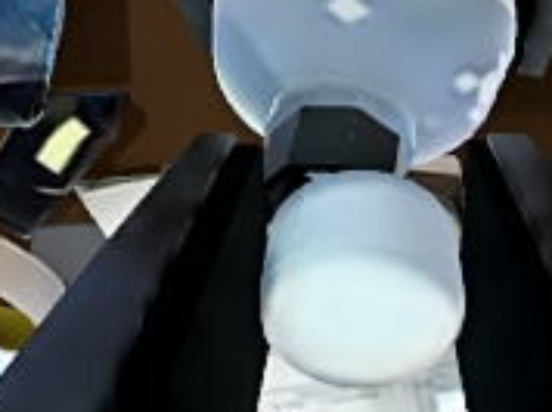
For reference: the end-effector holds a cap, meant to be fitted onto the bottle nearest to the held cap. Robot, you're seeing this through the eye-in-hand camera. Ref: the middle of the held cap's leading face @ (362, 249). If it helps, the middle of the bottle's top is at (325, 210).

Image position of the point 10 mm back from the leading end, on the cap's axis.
(361, 310)

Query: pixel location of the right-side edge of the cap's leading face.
(454, 261)

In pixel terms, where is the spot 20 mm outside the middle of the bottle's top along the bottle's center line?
(297, 364)

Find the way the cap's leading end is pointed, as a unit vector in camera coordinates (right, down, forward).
[0.02, -0.65, 0.76]

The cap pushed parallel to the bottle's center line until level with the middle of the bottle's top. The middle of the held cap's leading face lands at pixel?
(366, 222)

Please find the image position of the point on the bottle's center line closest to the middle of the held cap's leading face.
(320, 238)

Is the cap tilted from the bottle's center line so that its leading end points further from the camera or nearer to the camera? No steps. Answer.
Further

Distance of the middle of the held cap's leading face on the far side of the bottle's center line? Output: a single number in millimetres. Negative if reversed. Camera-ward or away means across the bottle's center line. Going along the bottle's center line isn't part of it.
0.9

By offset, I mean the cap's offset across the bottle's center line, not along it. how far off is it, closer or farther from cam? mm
farther, 0.9 mm
